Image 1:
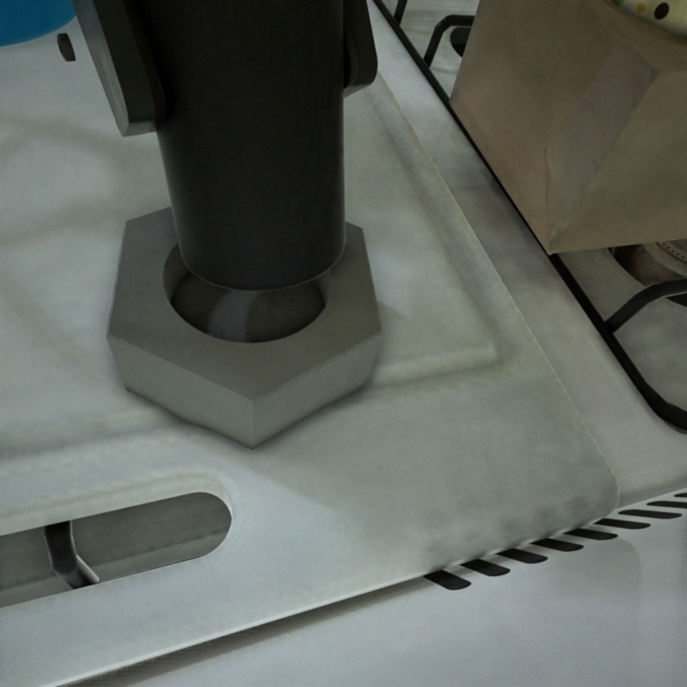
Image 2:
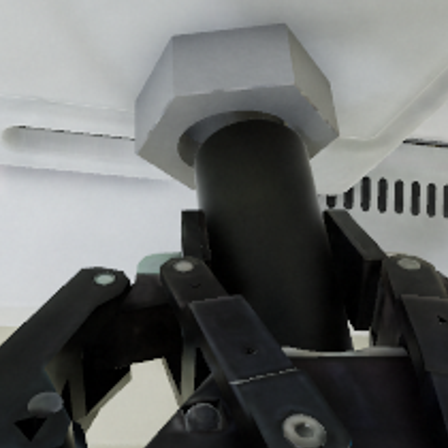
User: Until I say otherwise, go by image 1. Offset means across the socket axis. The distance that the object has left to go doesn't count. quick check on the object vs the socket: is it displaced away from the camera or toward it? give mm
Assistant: away from the camera, 2.8 mm
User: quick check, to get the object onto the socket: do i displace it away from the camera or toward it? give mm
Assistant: toward the camera, 2.8 mm
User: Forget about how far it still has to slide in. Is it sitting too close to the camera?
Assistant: No
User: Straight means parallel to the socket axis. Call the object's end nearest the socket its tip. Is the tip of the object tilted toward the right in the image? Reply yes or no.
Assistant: yes
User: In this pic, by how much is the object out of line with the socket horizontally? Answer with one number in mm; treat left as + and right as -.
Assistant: -3.7 mm
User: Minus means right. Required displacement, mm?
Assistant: 3.7 mm
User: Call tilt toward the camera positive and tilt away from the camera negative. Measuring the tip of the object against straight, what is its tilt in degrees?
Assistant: +14.1°
